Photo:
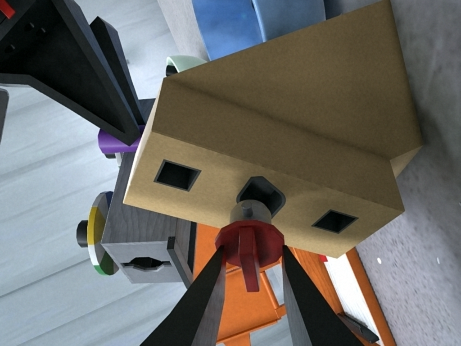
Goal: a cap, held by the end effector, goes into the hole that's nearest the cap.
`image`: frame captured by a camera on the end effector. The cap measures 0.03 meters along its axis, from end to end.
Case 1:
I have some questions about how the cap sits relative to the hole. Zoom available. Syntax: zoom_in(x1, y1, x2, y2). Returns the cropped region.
zoom_in(180, 150, 360, 330)
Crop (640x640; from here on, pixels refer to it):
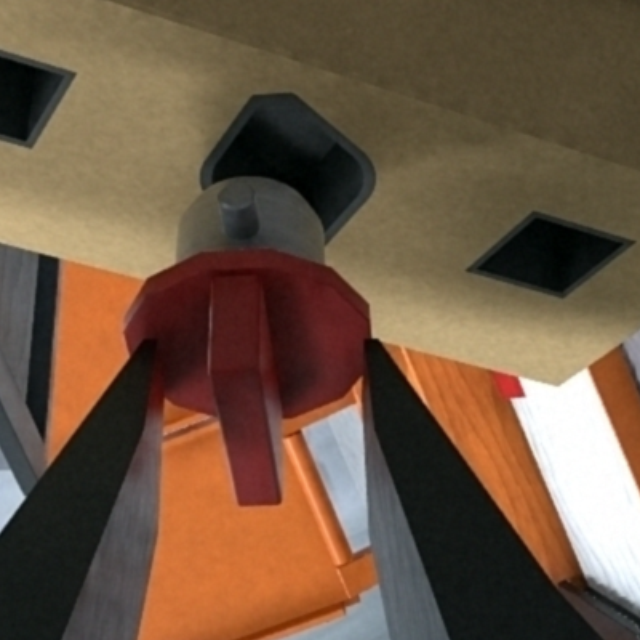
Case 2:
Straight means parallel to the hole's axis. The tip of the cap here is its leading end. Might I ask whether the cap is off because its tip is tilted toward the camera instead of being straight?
No
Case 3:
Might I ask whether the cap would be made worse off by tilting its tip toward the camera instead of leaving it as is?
No
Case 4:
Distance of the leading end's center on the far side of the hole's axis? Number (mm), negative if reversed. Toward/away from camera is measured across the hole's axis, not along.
-1.7
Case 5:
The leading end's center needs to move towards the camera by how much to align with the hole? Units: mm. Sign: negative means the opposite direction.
-1.7
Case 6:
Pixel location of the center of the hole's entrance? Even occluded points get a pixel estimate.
[287, 180]
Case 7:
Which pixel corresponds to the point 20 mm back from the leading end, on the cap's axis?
[248, 357]
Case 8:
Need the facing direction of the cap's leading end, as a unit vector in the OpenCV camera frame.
[0.05, -0.66, 0.75]
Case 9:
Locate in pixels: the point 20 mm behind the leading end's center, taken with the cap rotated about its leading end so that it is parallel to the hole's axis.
[250, 373]
